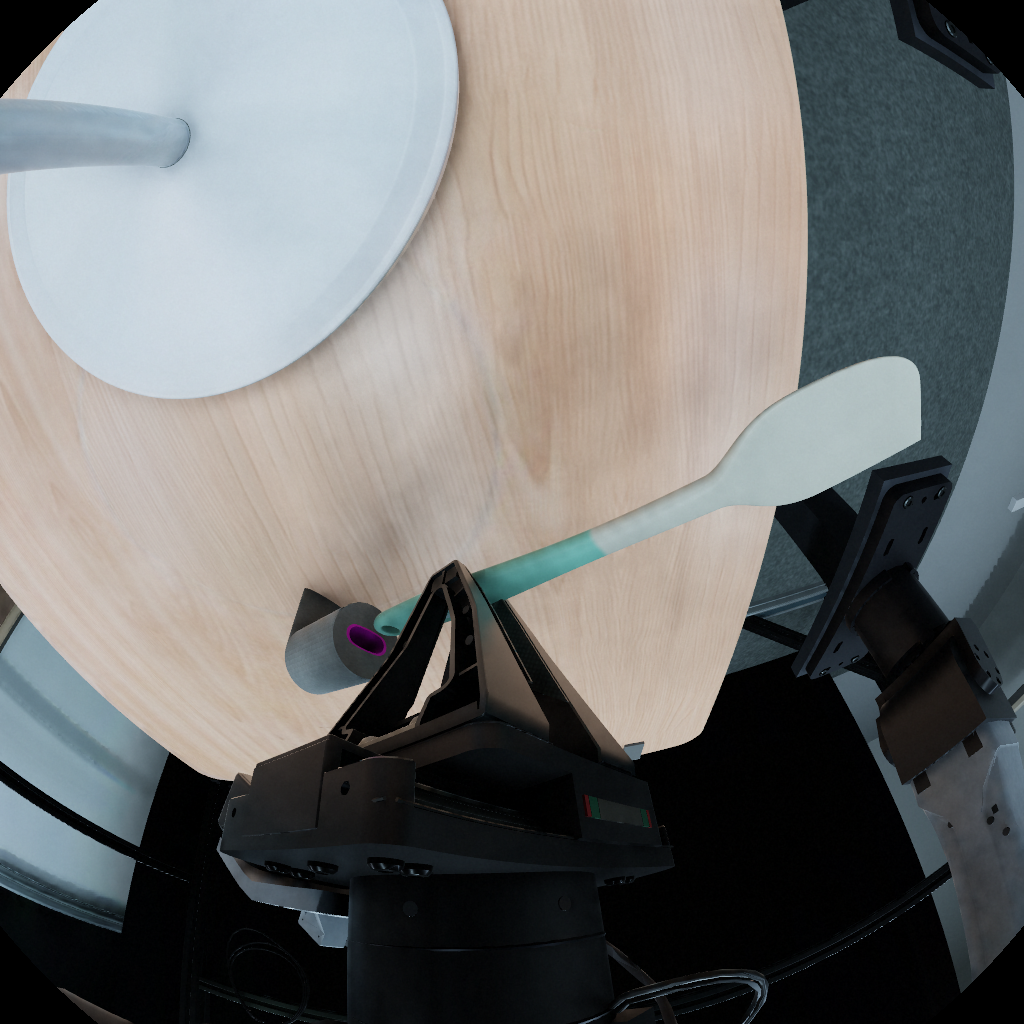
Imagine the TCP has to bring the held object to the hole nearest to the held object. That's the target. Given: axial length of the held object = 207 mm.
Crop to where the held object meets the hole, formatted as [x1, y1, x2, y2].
[300, 590, 400, 690]
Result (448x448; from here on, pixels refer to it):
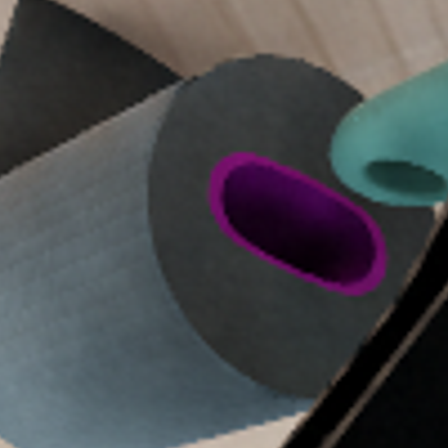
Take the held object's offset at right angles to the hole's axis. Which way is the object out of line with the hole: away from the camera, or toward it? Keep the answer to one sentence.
It is out of line away from the camera.
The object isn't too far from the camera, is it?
Yes, it is.
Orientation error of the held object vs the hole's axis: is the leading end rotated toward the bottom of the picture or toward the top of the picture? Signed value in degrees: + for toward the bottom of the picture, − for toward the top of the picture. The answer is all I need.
-2
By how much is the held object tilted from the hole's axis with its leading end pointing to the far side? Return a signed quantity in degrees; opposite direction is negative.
0
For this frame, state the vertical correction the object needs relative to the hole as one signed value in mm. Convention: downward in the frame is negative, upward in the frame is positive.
-3 mm
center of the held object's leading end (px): (356, 172)
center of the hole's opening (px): (299, 224)
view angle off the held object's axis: 40°
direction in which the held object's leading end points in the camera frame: [-0.78, 0.39, 0.48]
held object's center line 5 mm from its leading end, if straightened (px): (388, 159)
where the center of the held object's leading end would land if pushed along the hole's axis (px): (308, 193)
